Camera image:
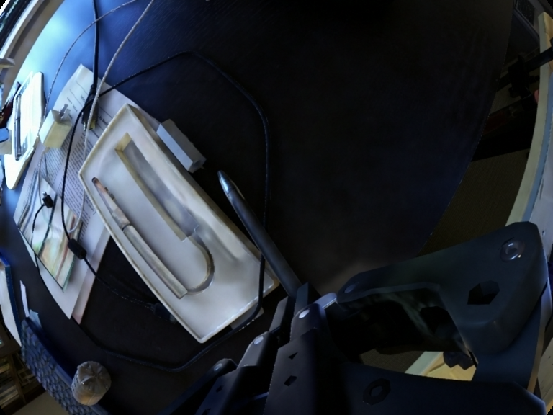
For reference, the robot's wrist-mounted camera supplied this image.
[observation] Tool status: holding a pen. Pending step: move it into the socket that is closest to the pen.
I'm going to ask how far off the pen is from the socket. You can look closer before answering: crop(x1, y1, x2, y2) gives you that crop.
crop(180, 110, 280, 210)
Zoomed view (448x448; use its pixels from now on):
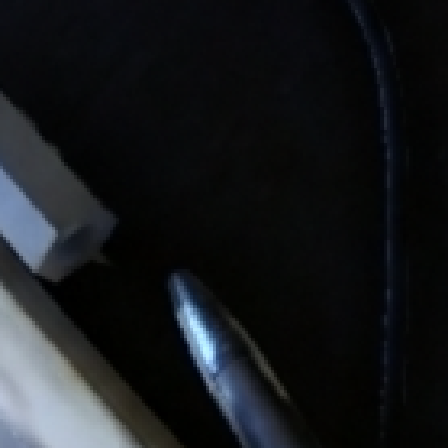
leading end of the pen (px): [179, 279]
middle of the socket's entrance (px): [77, 245]
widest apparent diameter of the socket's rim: 62 px
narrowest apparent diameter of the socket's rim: 25 px
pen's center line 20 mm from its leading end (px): [234, 369]
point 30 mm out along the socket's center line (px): [196, 379]
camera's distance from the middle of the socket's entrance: 17.2 cm
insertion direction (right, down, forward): [-0.69, -0.72, 0.06]
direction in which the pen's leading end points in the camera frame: [-0.53, -0.74, 0.41]
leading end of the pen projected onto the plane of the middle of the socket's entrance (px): [117, 210]
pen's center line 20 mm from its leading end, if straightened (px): [263, 370]
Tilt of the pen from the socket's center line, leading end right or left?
right
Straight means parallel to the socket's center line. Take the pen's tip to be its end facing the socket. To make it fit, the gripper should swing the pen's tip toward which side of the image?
Left
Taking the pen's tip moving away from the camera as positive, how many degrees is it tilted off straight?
21°
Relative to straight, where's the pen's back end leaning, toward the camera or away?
It's leaning toward the camera.
